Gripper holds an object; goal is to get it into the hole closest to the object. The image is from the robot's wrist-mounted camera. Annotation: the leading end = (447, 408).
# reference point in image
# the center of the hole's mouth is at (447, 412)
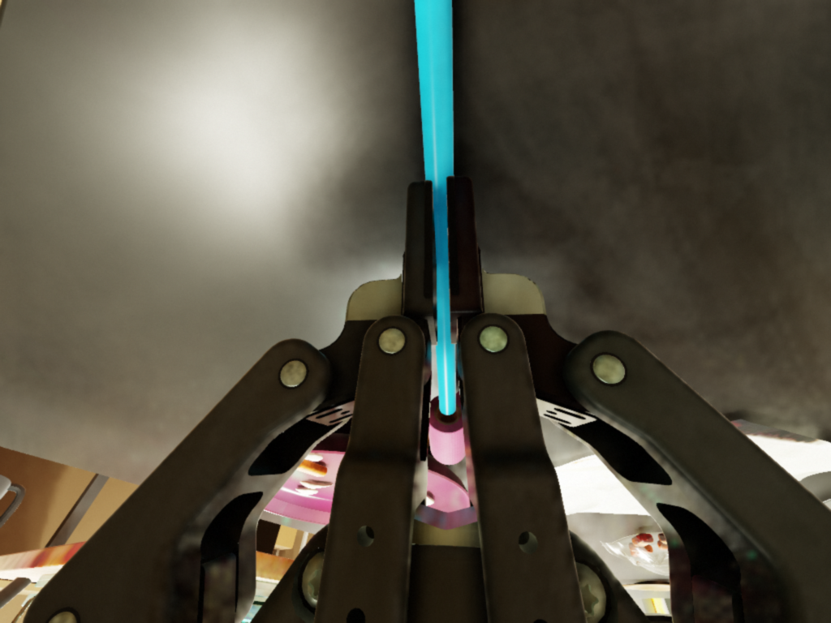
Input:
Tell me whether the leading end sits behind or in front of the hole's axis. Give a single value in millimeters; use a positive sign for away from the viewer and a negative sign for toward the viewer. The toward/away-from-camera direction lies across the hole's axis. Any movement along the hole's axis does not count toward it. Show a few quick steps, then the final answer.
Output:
Leading end at (447, 408), hole at (447, 412)
Gap along the axis ≈ 3.7 mm
Pushed straight in, it lands at (447, 412)
Its miss has a component of 0.3 px toward the viewer
Scale that way ≈ 2.08 px/mm
Offset = 0.3 / 2.08 = 0.1 mm
Answer: -0.1

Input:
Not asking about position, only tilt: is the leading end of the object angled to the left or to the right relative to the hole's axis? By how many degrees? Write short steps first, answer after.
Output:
Leading end at (447, 408)
50 mm back along its center line: (444, 320)
If it were straight, that would be at (445, 332)
The difference has a component of 0.4 px to the left
At about 2.99 px/mm, that's 0.4 / 2.99 = 0.1 mm
Its rear end leans asin(0.1 / 50) = 0° that way
Answer: 0°

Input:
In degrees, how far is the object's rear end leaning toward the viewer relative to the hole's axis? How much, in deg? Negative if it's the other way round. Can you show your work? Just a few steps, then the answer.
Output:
If it were straight, the object would be seen about 29° from end-on
It's seen about 35° from end-on
Its rear end leans 35 - 29 = 6° away from the viewer, so its leading end points toward the viewer
Answer: -6

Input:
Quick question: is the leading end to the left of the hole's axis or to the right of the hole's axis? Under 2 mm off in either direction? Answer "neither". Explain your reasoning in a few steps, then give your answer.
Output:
Leading end at (447, 408), hole at (447, 412)
Gap along the axis ≈ 3.7 mm
Pushed straight in, it lands at (447, 412)
Its miss has a component of 0.3 px to the right
Scale that way ≈ 2.26 px/mm
Offset = 0.3 / 2.26 = 0.1 mm
Answer: neither
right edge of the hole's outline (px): (458, 412)
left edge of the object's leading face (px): (439, 408)
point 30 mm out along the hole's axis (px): (446, 373)
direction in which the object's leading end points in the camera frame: [0.08, 0.78, 0.62]
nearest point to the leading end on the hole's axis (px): (447, 408)
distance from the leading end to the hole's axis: 0.2 mm
